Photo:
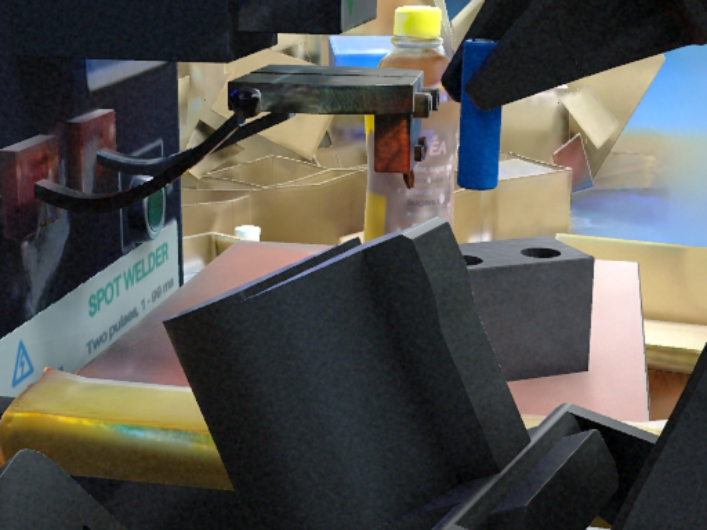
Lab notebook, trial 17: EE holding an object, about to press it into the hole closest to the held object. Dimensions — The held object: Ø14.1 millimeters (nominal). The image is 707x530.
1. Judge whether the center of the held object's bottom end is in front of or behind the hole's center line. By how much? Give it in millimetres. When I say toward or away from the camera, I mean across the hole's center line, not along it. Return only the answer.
In front, 7.3 mm
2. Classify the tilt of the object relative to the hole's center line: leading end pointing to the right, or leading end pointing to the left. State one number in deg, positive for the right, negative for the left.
-1
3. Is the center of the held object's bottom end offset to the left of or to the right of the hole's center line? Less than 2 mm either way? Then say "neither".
Right
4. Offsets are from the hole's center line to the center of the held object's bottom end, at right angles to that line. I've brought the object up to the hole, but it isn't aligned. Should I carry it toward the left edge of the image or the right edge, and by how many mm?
The left edge, 4.6 mm
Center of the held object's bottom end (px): [477, 186]
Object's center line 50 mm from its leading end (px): [484, 41]
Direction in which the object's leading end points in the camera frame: [-0.03, 0.96, 0.26]
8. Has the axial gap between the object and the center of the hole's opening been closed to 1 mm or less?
No
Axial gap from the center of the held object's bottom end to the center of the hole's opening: 28.6 mm
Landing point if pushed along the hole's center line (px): [474, 266]
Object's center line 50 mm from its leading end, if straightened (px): [481, 41]
